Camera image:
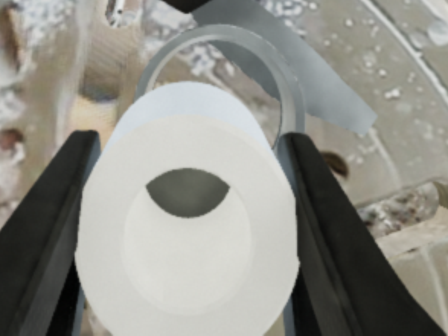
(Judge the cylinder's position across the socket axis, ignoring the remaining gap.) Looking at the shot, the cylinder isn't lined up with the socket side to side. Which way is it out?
Left

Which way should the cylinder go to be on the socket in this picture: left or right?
right

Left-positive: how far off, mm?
6.9 mm

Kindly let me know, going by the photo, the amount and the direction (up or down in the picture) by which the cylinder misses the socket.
Down, 9.8 mm

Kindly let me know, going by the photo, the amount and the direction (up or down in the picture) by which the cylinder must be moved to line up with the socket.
Up, 9.8 mm

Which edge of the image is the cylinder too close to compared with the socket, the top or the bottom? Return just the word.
bottom

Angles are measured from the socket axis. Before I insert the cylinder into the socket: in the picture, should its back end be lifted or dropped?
Lifted

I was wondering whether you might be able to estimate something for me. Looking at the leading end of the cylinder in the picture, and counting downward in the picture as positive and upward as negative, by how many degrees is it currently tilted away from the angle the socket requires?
-8.9°

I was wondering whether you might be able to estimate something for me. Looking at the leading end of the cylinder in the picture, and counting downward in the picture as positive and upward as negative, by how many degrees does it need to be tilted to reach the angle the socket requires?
+8.9°
